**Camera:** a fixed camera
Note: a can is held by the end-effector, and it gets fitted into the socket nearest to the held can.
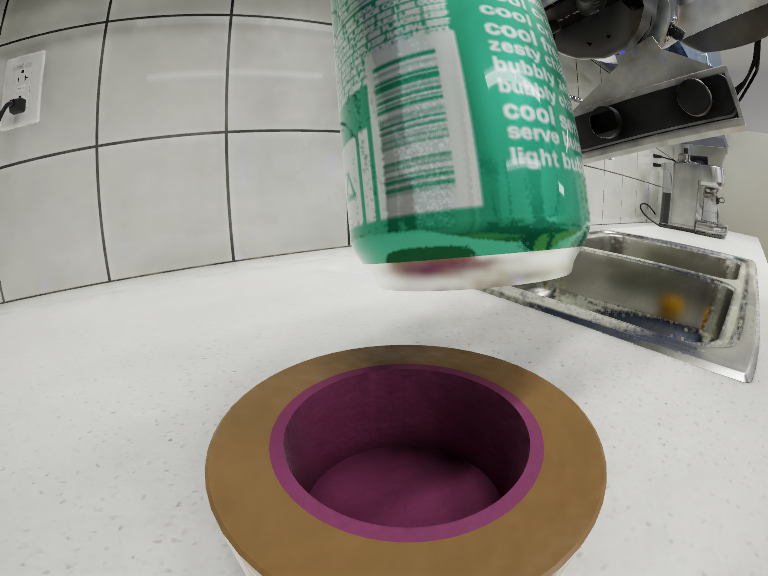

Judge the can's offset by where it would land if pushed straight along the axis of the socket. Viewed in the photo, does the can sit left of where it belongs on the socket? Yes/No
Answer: No
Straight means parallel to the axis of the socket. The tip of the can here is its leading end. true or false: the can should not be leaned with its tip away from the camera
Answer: false
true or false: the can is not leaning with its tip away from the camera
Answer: true
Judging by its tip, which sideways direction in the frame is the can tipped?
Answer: Right
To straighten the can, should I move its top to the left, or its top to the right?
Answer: Top to the right
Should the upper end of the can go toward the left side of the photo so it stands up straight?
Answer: No
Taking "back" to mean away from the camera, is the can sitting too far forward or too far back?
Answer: too far back
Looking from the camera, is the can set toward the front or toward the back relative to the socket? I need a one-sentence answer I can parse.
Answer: It is set toward the back.
